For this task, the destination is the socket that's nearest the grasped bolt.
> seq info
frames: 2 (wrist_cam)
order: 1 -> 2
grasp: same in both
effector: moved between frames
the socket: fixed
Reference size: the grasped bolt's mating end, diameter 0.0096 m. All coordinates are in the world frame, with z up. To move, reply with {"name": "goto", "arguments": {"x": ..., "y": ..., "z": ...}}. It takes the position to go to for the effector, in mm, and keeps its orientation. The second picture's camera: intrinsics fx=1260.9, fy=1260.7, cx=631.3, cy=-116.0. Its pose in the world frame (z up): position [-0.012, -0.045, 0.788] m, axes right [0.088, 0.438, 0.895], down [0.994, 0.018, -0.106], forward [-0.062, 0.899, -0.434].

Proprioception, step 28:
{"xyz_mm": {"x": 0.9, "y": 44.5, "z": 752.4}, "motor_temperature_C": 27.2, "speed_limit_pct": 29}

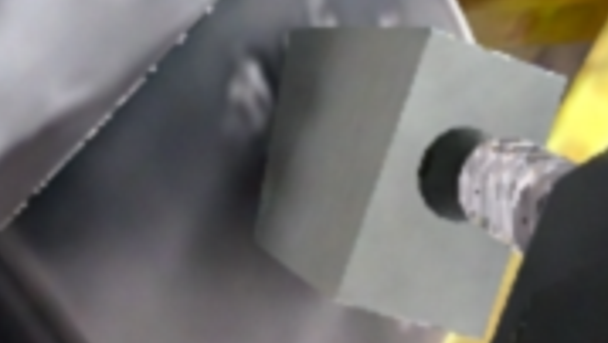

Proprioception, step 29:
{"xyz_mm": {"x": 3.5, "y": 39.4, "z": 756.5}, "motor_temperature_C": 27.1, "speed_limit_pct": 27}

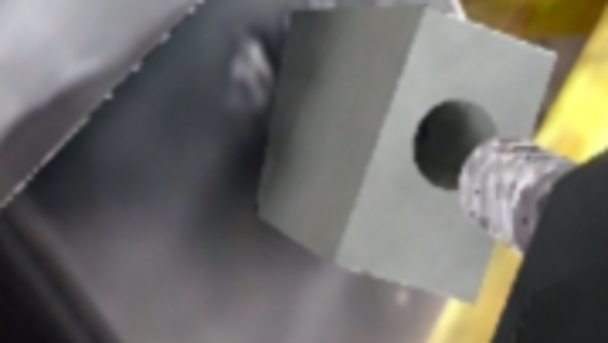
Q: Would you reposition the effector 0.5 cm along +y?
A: {"name": "goto", "arguments": {"x": 3.5, "y": 44.4, "z": 756.5}}
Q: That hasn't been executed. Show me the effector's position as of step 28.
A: {"x": 0.9, "y": 44.5, "z": 752.4}
